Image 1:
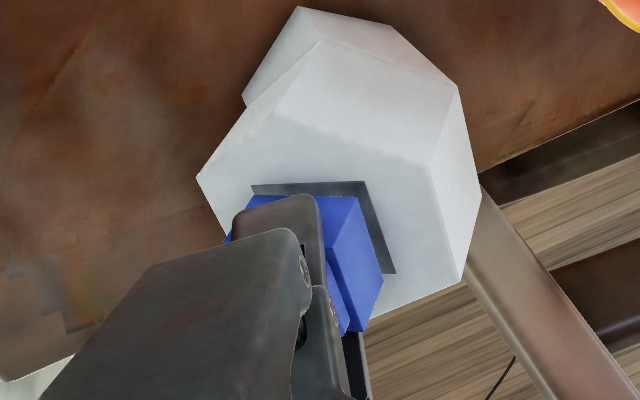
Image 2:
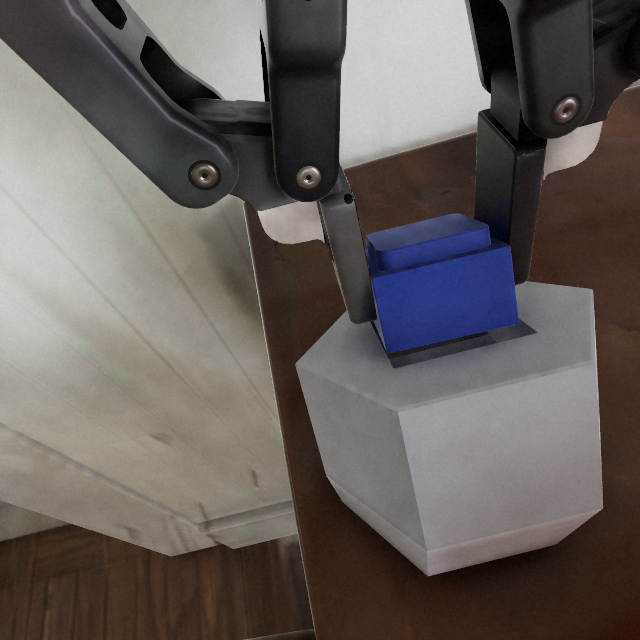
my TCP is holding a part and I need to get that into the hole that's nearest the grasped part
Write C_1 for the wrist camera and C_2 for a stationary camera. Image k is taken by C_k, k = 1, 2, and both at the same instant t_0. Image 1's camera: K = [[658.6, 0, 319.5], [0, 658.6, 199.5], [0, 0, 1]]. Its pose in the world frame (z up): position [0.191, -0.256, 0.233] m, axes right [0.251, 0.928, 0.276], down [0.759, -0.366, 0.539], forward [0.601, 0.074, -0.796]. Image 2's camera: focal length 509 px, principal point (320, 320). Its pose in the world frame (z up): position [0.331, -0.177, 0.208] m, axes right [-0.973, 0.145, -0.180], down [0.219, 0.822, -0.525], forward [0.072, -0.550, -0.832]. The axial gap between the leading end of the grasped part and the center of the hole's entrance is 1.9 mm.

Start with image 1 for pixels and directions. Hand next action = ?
Turn the part 2° counterclockwise, as seen from its tail end. Move the part 1.7 mm to the near side. Then slide it straight in.
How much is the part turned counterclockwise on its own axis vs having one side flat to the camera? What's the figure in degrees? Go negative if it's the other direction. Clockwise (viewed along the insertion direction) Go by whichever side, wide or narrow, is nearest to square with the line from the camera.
36
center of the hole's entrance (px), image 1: (324, 230)
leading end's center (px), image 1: (319, 237)
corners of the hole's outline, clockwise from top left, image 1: (249, 184), (364, 180), (396, 274), (291, 270)
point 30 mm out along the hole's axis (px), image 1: (285, 311)
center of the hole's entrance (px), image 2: (443, 325)
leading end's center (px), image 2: (436, 318)
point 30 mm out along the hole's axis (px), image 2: (424, 212)
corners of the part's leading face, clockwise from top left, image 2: (370, 313), (475, 288), (519, 323), (387, 354)
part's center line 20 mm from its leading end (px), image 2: (423, 244)
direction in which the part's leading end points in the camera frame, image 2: [0.23, 0.92, 0.31]
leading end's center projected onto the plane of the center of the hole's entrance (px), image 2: (437, 324)
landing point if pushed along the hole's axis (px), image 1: (321, 233)
